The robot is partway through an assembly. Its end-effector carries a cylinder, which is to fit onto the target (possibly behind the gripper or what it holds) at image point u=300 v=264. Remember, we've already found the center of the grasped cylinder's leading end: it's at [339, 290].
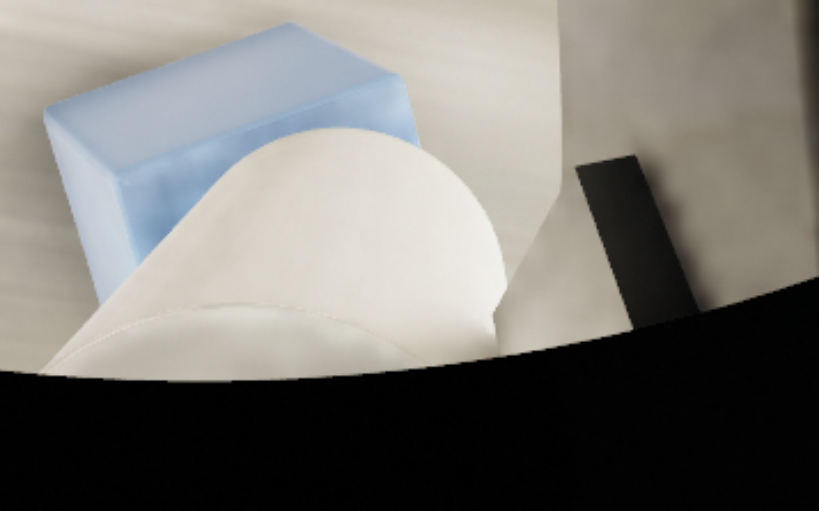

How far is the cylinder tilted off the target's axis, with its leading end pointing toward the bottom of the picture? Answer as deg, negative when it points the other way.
8
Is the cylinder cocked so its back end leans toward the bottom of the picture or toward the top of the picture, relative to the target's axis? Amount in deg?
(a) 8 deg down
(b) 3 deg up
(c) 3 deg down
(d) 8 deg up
d
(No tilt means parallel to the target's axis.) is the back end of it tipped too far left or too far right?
left
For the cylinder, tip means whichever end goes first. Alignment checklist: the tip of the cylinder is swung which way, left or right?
right
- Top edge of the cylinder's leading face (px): [343, 127]
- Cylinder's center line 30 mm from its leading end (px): [319, 358]
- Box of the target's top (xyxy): [112, 70, 473, 455]
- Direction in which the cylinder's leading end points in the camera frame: [0.12, -0.11, 0.99]
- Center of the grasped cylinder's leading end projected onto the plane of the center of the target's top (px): [301, 259]
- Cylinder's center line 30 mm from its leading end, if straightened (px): [483, 405]
